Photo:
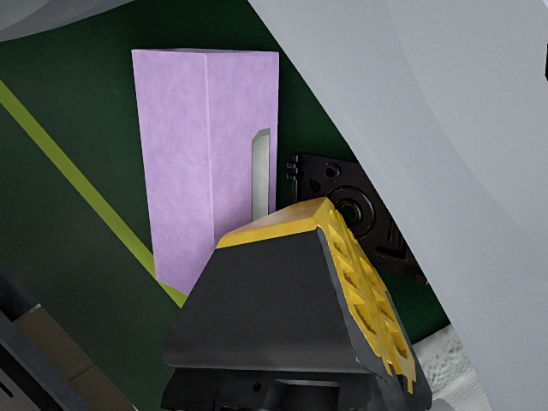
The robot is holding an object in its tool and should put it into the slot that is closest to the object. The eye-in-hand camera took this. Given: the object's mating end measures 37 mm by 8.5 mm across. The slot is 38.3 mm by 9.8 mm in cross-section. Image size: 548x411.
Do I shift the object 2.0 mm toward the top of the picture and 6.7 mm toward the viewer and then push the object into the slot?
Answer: Yes. It's already straight, so go ahead.
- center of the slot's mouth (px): [260, 187]
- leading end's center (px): [292, 201]
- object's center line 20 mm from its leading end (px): [340, 213]
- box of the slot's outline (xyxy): [252, 134, 269, 232]
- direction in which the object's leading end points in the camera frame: [-0.81, -0.22, 0.54]
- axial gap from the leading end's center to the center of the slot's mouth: 11.3 mm
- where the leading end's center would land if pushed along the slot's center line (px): [268, 194]
